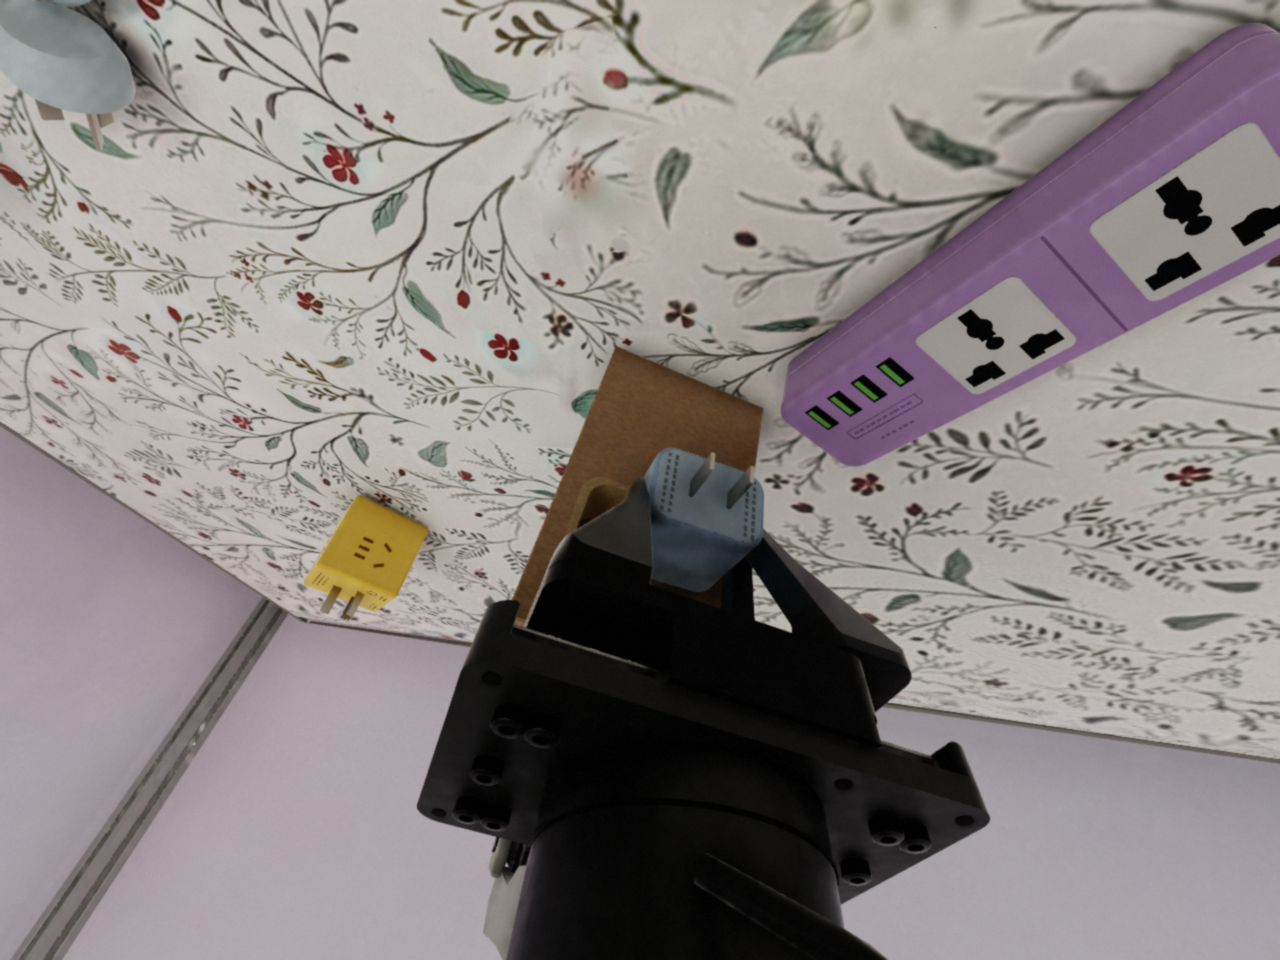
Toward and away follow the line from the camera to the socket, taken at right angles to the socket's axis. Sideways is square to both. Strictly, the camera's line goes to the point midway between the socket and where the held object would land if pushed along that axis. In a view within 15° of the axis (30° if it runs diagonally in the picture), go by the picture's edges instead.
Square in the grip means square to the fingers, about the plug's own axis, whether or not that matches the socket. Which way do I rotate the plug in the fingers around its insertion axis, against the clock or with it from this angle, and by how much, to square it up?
With the clock, 2°

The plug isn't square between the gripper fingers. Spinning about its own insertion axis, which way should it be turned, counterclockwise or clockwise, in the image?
clockwise

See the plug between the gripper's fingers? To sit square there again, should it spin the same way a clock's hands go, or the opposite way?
It should spin the same way as a clock's hands, by 2°.

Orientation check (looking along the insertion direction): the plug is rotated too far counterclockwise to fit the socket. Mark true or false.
True

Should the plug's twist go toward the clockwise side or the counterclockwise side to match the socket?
clockwise

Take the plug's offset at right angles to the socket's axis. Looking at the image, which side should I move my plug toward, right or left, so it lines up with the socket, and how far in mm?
Left, 14 mm

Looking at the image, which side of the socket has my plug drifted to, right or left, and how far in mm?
Right, 14 mm

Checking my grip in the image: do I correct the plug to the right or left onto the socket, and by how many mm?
Left, 14 mm
